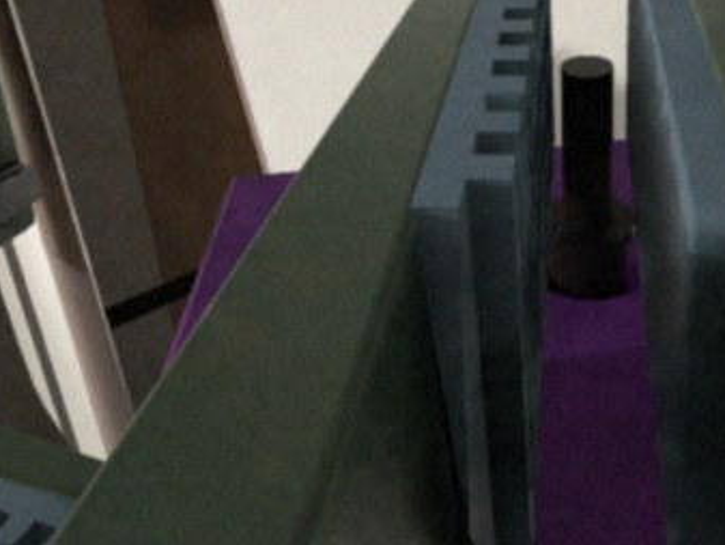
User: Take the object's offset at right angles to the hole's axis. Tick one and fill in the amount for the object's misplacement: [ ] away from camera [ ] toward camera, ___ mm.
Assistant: Toward camera, 1.6 mm
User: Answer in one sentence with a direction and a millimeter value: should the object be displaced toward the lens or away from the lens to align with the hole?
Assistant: It should be displaced 1.6 mm away from the lens.
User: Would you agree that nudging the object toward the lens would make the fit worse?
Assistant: Yes
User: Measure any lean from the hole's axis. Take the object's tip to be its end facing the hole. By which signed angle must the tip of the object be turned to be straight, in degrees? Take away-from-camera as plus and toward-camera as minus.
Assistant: -3°
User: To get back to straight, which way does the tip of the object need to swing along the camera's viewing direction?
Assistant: Toward the camera
